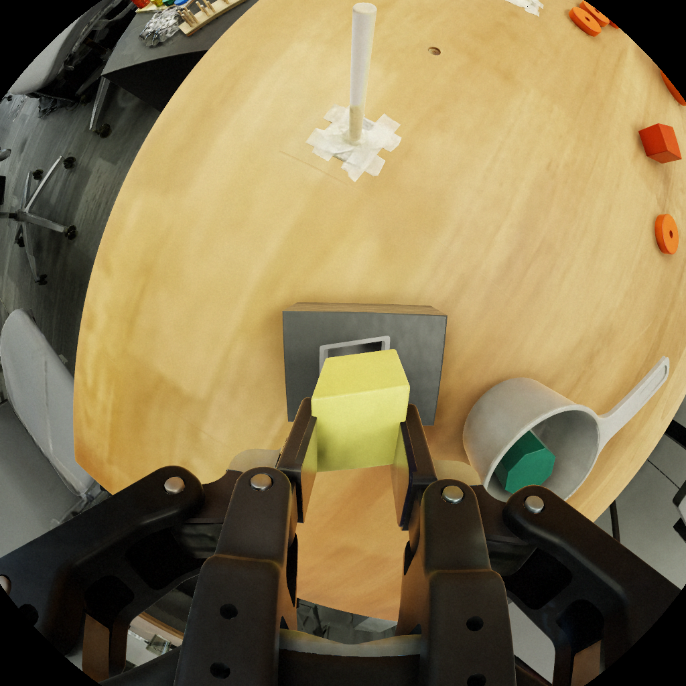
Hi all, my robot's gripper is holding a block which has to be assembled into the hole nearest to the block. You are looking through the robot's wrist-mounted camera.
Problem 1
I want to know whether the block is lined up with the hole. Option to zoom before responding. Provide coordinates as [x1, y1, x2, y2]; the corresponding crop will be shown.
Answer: [280, 300, 460, 480]
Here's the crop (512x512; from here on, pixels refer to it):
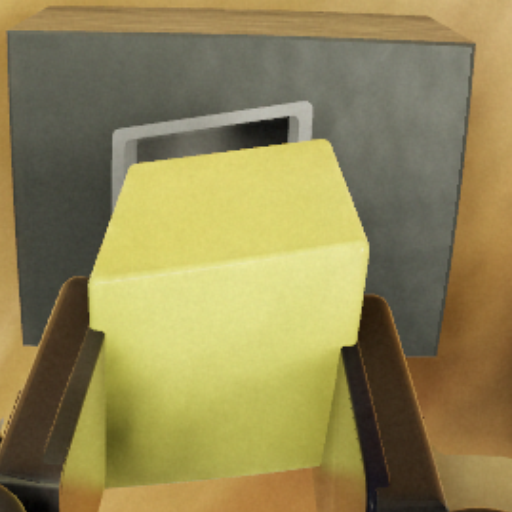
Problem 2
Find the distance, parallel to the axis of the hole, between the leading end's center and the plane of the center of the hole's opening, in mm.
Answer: 25.5 mm
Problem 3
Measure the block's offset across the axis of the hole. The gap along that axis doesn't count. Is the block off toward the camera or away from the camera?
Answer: toward the camera
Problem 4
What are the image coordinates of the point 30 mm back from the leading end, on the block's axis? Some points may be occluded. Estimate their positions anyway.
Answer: (224, 361)
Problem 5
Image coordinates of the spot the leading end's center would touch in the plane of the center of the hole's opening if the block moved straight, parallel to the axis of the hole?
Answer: (226, 183)
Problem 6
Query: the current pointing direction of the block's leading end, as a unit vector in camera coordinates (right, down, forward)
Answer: [0.06, -0.30, 0.95]
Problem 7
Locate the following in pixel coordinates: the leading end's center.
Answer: (226, 241)
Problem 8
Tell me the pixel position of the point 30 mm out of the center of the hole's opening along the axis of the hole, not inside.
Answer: (204, 288)
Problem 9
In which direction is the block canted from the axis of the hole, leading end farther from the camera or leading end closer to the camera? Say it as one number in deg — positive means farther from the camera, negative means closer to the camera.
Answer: -3
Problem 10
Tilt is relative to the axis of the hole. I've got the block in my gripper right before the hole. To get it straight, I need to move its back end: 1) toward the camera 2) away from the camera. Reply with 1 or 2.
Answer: 1
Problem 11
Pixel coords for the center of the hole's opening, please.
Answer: (208, 211)
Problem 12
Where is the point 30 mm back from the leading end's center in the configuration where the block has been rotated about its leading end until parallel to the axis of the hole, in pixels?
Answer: (225, 349)
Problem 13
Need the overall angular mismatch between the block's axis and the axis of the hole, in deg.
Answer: 3 deg
